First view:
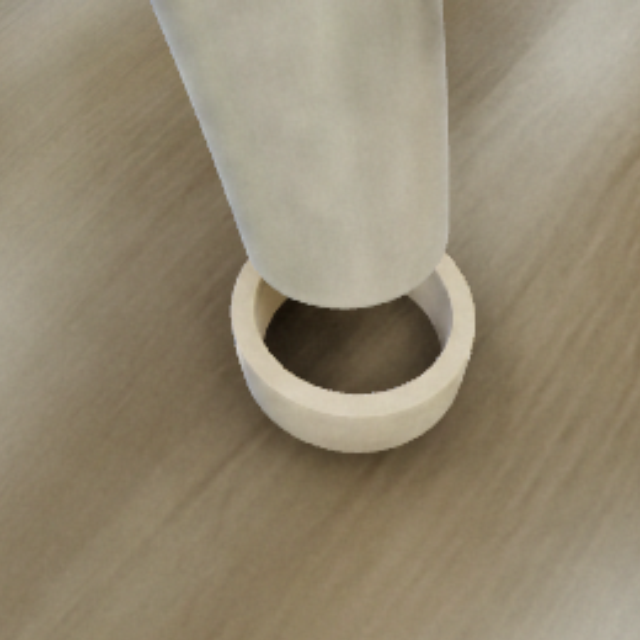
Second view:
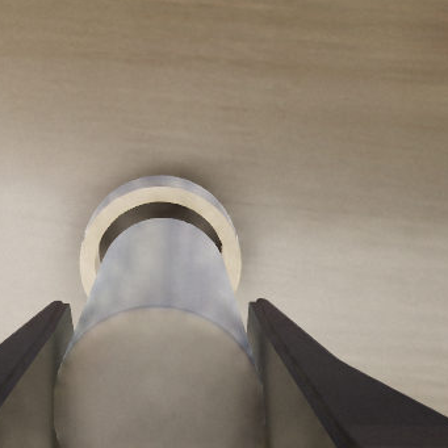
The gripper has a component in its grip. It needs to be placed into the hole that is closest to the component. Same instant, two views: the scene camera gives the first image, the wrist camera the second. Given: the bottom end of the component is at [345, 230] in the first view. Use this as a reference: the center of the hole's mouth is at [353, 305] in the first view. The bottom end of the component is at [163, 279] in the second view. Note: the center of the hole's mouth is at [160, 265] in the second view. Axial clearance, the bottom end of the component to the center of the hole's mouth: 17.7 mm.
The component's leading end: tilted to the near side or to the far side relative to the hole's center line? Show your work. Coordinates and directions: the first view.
If it were straight, the component would be seen about 40° from end-on
It's seen about 42° from end-on
Its rear end leans 42 - 40 = 2° to the far side, so its leading end points to the near side
Final answer: near side
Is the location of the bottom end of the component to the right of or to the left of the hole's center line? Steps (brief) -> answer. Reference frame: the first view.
Leading end at [345, 230], hole at [353, 305]
Gap along the axis ≈ 17.7 mm
Pushed straight in, it lands at [346, 298]
Its miss has a component of 7.4 px left
Scale that way ≈ 6.11 px/mm
Offset = 7.4 / 6.11 = 1.2 mm
Final answer: left
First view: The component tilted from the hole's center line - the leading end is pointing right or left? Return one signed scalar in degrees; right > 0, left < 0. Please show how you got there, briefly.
Leading end at [345, 230]
30 mm back along its center line: [316, 64]
If it were straight, that would be at [340, 68]
The difference has a component of 23.8 px left
At about 8.98 px/mm, that's 23.8 / 8.98 = 2.7 mm
Its rear end leans asin(2.7 / 30) = 5° that way, so its leading end points right
Final answer: +5
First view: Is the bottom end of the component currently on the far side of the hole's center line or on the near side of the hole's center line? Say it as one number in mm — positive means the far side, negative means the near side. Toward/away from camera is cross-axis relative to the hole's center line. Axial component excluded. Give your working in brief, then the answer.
The first view: leading end at [345, 230], hole at [353, 305]
The second view: leading end at [163, 279], hole at [160, 265]
Let g be the gap along the axis, d the offset away from the first view's camera, and s the offset to the right in the first view
s ≈ -1.2 mm
In the first view it looks 11.0 mm out along the axis: 0.56 g + 0.83 d + 0.01 s = 11.0
In the second view it looks 0.6 mm across the axis (right is positive): 0.89 d + 0.45 s = 0.6
Solving: g = 17.8 mm, d = 1.3 mm
Final answer: +1.3
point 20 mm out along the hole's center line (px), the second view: [160, 289]
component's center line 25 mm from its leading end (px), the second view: [162, 305]
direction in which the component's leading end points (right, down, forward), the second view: [0.09, -0.11, 0.99]
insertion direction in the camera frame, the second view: [0.07, -0.20, 0.98]
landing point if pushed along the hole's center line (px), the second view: [162, 258]
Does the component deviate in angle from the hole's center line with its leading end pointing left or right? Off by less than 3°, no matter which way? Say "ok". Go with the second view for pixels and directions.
ok
